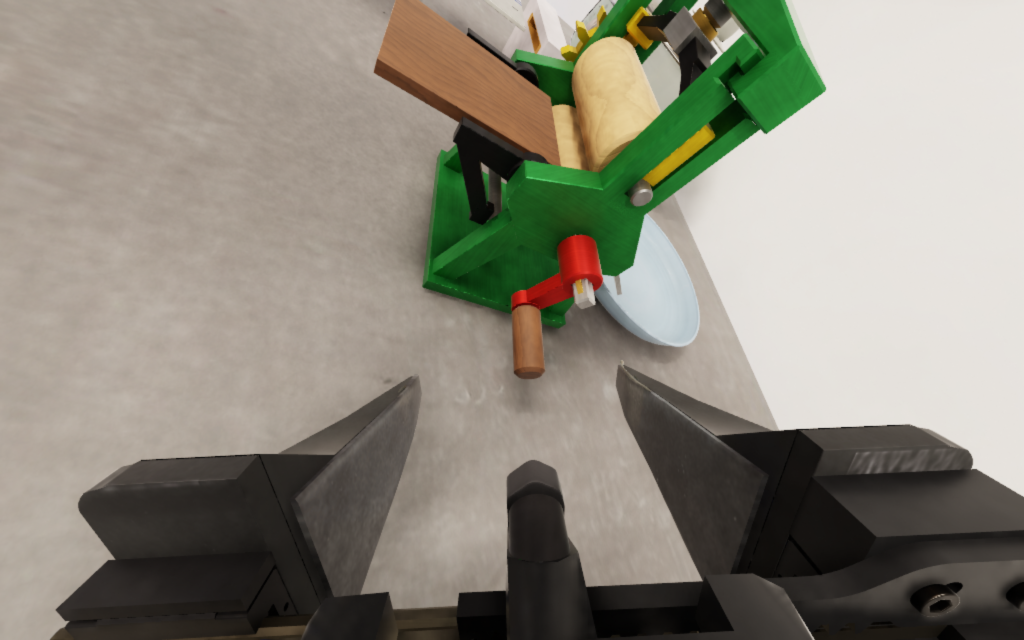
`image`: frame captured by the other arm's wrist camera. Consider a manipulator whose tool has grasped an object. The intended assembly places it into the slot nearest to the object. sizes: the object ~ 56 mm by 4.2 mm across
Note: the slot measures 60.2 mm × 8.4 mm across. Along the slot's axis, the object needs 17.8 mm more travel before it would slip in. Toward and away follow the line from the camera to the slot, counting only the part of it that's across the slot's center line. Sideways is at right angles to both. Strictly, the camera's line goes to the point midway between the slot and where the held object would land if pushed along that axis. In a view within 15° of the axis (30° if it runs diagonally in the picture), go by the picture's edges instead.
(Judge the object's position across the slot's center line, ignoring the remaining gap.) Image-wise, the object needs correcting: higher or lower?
Lower
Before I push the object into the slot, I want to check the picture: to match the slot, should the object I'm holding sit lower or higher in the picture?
lower
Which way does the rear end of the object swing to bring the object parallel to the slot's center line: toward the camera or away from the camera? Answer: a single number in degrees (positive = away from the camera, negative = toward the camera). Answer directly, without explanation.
0
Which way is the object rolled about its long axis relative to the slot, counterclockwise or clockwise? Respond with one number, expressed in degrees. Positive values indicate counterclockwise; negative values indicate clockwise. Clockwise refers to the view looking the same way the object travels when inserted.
-2
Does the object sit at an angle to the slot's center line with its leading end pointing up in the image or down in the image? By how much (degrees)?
up, 1 deg
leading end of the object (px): [522, 16]
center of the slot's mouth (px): [533, 33]
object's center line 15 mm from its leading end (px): [511, 6]
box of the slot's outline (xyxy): [528, 15, 539, 51]
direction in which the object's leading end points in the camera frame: [0.83, 0.16, 0.54]
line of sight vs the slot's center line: 70 deg
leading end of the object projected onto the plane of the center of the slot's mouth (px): [535, 26]
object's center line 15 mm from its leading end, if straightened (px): [511, 6]
